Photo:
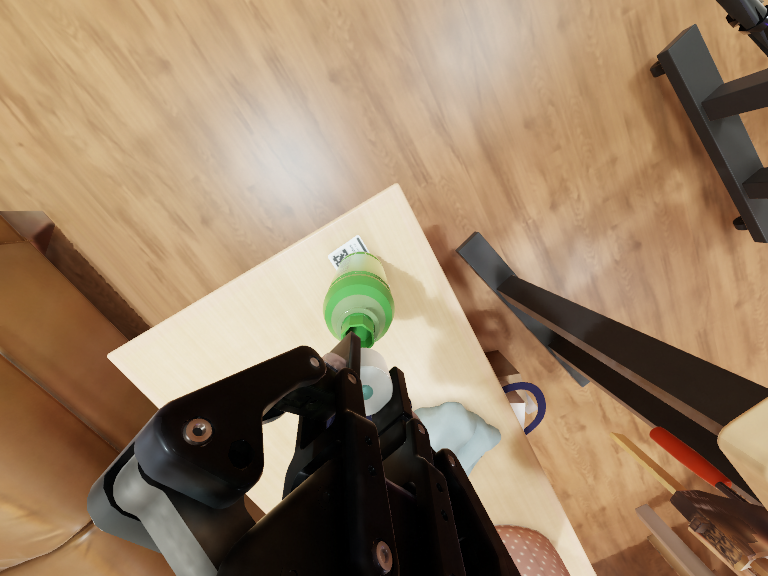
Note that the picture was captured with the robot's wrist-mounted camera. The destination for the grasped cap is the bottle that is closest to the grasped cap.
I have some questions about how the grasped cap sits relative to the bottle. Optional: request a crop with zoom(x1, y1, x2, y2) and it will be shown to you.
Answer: zoom(290, 320, 390, 420)
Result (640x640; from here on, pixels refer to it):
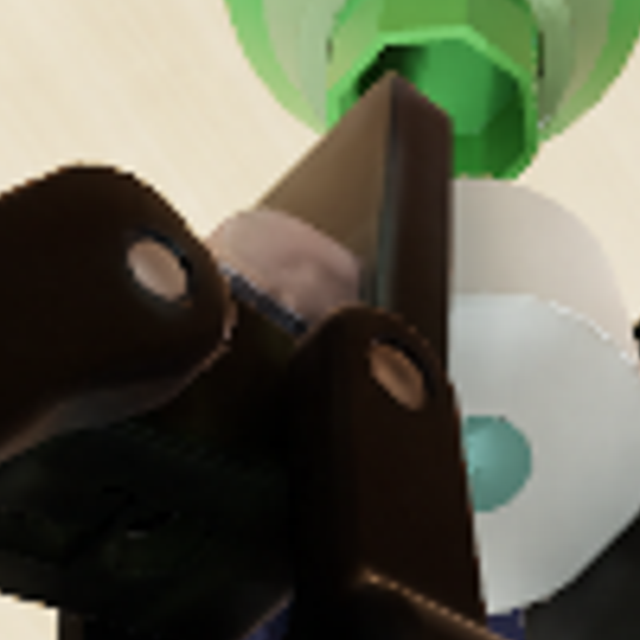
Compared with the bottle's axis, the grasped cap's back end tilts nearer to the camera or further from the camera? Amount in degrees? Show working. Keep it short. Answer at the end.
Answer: If it were straight, the grasped cap would be seen about 33° from end-on
It's seen about 32° from end-on
Its back end leans 33 - 32 = 1° nearer to the camera, so its leading end points further from the camera
Answer: nearer, 1 degree
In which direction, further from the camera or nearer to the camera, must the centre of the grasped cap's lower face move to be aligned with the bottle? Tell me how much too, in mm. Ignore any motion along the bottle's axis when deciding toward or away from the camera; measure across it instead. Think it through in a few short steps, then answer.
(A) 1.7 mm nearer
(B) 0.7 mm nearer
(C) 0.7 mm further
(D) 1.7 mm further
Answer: Leading end at (458, 322), bottle at (433, 124)
Gap along the axis ≈ 35.3 mm
Pushed straight on, it lands at (461, 139)
Its miss has a component of 14.3 px further from the camera
Scale that way ≈ 8.2 px/mm
Offset = 14.3 / 8.2 = 1.7 mm
Answer: A
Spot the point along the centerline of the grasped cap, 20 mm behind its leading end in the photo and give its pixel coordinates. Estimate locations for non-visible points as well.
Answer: (476, 459)
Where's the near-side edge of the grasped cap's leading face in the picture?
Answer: (463, 172)
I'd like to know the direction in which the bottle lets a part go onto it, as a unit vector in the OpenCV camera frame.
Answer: [-0.07, -0.28, 0.96]
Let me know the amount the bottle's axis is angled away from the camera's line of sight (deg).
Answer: 27 degrees
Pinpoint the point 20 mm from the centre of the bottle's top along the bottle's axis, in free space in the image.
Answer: (428, 218)
